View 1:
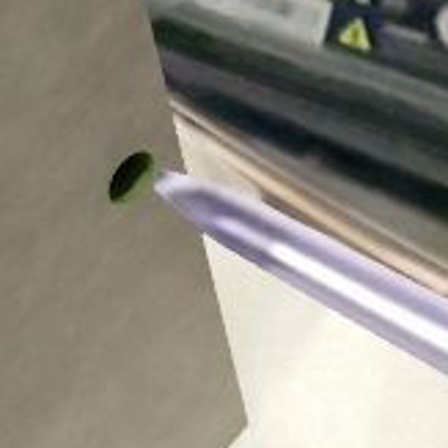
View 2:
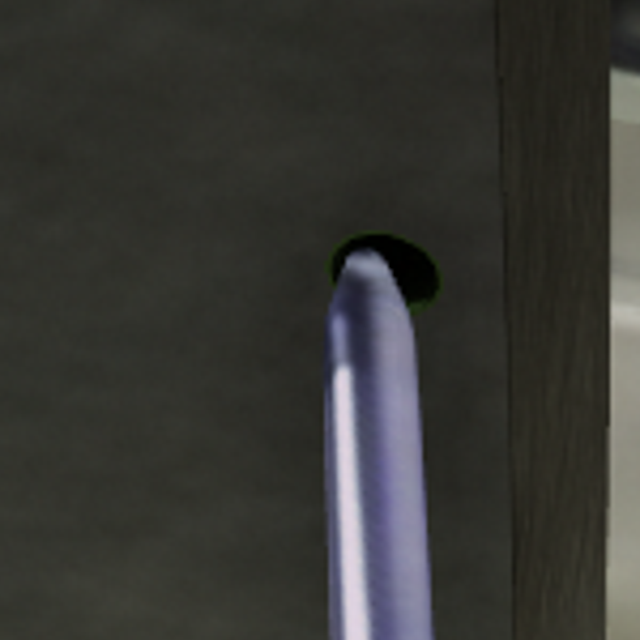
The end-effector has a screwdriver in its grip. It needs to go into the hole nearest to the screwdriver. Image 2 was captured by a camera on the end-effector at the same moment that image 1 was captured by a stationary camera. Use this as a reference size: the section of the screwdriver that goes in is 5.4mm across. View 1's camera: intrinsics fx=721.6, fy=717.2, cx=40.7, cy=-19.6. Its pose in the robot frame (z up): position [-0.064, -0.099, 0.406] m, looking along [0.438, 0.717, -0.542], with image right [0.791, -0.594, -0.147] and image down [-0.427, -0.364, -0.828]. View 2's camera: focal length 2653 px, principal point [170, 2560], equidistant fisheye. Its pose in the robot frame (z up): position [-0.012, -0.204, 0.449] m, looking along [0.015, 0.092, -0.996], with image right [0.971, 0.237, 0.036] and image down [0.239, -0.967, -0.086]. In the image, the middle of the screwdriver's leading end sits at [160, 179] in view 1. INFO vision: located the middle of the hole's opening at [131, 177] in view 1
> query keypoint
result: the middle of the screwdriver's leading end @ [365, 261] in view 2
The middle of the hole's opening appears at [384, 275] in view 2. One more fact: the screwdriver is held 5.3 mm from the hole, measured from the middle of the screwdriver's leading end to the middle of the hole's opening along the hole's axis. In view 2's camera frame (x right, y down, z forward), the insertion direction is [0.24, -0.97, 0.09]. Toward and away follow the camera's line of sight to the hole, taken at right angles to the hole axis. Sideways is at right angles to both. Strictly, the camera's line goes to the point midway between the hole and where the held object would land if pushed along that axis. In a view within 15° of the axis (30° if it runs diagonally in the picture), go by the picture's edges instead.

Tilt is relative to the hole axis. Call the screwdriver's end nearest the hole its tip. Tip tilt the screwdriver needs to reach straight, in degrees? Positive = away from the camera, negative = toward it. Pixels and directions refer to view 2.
+2°
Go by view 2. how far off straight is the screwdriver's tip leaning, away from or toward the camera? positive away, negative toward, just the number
-2°
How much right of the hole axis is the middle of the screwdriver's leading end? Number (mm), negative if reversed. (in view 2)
-1
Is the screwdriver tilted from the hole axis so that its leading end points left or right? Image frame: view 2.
left
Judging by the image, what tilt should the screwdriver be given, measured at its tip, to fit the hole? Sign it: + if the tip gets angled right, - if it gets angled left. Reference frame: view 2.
14°
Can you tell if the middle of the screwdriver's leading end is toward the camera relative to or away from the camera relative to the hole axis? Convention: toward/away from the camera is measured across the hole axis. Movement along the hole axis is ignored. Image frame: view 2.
toward
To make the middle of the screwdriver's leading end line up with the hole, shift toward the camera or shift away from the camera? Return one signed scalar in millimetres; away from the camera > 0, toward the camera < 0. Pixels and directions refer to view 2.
4
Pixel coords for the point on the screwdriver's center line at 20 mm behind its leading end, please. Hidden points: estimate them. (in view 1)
[362, 289]
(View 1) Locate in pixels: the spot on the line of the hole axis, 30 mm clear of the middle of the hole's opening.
[389, 387]
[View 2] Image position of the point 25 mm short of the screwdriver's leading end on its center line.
[379, 534]
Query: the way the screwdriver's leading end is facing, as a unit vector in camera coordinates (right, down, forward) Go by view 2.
[0.00, -1.00, 0.00]
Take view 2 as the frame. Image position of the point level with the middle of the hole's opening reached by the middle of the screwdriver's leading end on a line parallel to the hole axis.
[382, 218]
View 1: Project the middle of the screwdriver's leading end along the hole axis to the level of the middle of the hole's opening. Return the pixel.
[124, 151]
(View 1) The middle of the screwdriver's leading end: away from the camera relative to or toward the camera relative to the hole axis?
toward
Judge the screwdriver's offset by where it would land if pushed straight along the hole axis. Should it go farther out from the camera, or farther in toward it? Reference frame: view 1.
Farther out from the camera, 4 mm.
